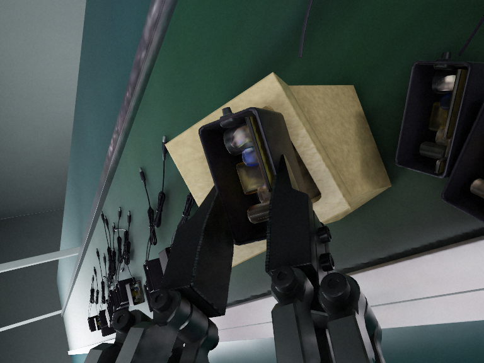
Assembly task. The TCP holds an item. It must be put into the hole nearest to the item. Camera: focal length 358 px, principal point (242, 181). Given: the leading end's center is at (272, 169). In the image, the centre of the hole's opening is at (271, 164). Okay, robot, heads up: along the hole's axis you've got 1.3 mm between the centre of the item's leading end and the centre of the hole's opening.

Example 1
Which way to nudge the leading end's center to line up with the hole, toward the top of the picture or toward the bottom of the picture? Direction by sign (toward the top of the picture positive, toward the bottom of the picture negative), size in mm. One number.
2
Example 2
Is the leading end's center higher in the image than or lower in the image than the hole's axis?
lower
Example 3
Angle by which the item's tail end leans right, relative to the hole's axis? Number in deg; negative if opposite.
-4
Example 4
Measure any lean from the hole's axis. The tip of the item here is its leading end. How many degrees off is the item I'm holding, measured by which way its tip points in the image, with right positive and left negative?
4°
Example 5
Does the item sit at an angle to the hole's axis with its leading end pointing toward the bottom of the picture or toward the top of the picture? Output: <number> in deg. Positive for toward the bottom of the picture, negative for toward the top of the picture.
-1
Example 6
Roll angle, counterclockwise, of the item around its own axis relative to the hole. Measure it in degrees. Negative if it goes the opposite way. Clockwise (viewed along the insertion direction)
-12
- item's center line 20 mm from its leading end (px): (259, 173)
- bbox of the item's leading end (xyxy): [233, 110, 313, 224]
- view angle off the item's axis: 17 deg
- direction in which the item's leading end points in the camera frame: [0.35, -0.12, 0.93]
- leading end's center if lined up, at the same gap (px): (270, 165)
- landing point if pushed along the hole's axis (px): (273, 169)
